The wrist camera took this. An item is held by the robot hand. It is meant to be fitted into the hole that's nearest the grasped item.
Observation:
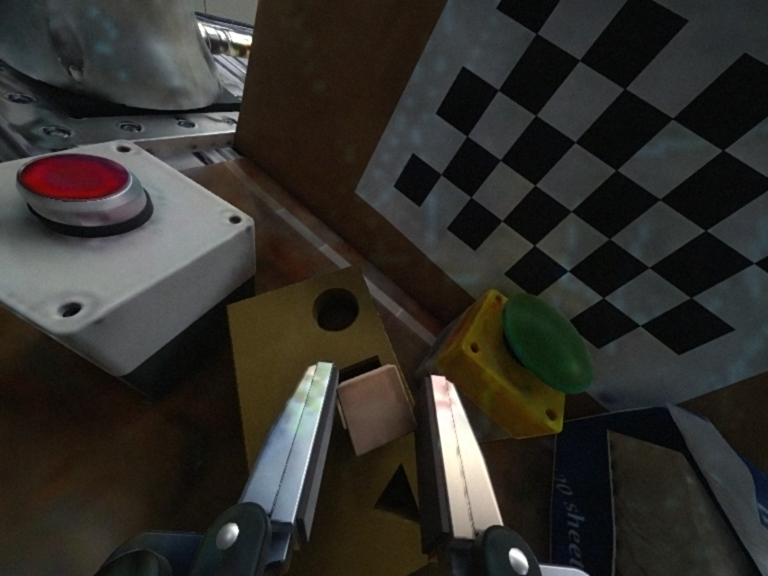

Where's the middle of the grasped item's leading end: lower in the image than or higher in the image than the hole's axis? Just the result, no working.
Lower

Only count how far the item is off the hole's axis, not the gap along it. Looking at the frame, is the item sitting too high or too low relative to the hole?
Too low

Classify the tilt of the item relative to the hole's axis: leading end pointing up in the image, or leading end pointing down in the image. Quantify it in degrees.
9° up

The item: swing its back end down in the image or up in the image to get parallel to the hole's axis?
Up

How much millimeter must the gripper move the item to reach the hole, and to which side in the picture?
4.8 mm to the left

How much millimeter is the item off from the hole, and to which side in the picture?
4.8 mm to the right

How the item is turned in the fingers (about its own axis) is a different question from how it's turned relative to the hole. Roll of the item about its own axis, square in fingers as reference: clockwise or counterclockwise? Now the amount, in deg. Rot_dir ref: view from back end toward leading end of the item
26° counterclockwise

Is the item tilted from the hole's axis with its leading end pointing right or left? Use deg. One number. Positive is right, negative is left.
-4
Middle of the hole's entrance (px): (362, 389)
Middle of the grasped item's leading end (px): (373, 399)
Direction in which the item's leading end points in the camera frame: [-0.09, 0.28, 0.96]

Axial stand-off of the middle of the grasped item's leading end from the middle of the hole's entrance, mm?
Unclear from nearly end-on: roughly 0 to 9 mm. A side view would help.
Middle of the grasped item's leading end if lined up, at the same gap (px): (361, 389)
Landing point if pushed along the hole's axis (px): (373, 399)
